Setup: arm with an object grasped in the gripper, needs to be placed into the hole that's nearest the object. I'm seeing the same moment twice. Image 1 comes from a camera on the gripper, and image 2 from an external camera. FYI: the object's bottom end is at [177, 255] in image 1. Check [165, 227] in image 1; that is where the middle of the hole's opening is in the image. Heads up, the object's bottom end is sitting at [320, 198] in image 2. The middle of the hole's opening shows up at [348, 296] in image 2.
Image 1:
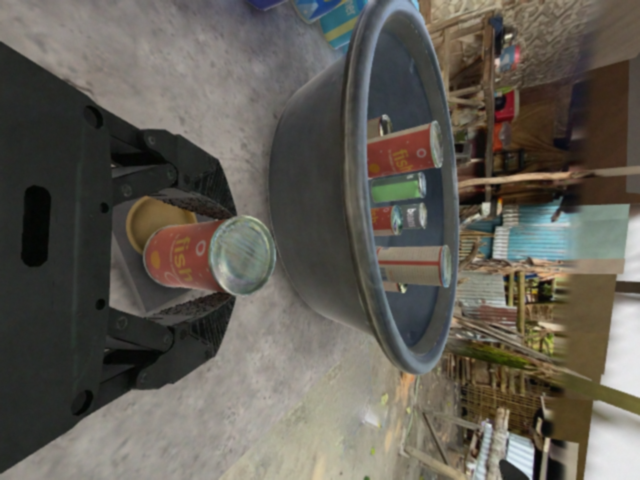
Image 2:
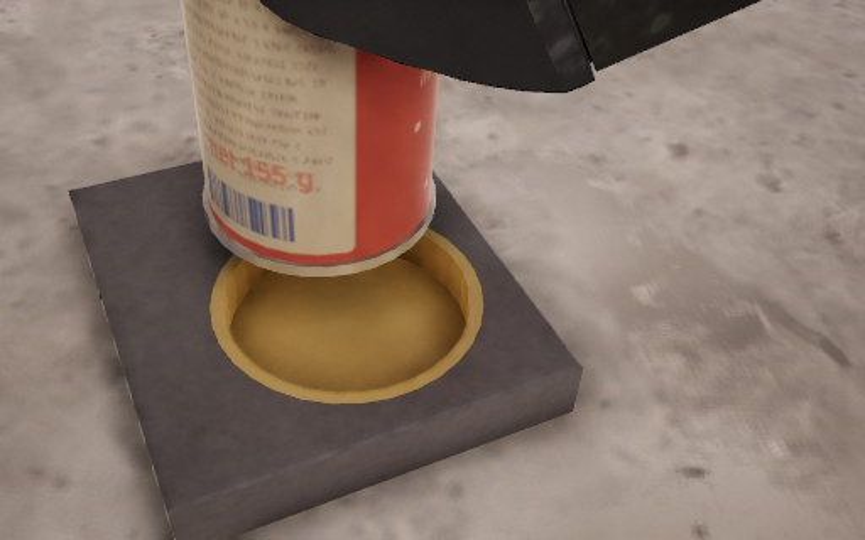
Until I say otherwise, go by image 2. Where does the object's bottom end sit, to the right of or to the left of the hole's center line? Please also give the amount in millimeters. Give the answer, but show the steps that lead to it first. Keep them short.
Leading end at [320, 198], hole at [348, 296]
Gap along the axis ≈ 7.8 mm
Pushed straight in, it lands at [322, 224]
Its miss has a component of 23.7 px left
Scale that way ≈ 4.58 px/mm
Offset = 23.7 / 4.58 = 5.2 mm
=> left, 5.2 mm
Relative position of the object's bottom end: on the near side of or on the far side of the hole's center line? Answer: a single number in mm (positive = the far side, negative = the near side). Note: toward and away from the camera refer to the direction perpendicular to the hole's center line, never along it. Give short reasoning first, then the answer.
Image 2: leading end at [320, 198], hole at [348, 296]
Image 1: leading end at [177, 255], hole at [165, 227]
Let g be the gap along the axis, d the offset away from image 2's camera, and s the offset to the right in image 2
s ≈ -5.2 mm
In image 2 it looks 22.1 mm out along the axis: 0.71 g + 0.71 d + 0.01 s = 22.1
In image 1 it looks 24.0 mm across the axis (down is positive): 0.99 d - 0.17 s = 24.0
Solving: g = 7.9 mm, d = 23.3 mm
=> 23.3
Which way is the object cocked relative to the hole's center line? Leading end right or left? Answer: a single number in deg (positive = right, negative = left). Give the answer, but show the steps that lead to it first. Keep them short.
Leading end at [320, 198]
30 mm back along its center line: [317, 82]
If it were straight, that would be at [315, 81]
The difference has a component of 1.7 px right
At about 5.02 px/mm, that's 1.7 / 5.02 = 0.3 mm
Its rear end leans asin(0.3 / 30) = 1° that way, so its leading end points left
=> -1
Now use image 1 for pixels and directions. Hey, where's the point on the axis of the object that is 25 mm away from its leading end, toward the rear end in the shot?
[193, 255]
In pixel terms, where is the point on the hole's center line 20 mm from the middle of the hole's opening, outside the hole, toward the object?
[178, 226]
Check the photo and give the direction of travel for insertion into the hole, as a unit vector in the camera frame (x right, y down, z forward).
[-0.82, 0.03, 0.57]
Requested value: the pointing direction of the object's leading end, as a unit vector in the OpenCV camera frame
[-0.81, 0.04, 0.58]
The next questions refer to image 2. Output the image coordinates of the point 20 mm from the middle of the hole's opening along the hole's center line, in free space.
[346, 224]
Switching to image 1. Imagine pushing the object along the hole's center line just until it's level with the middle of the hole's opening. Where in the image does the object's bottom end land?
[172, 255]
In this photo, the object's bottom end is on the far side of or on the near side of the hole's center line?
far side
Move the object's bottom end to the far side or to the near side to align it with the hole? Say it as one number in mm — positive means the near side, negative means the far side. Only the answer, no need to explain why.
3.7
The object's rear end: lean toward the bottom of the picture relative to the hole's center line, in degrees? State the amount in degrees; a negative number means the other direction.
0
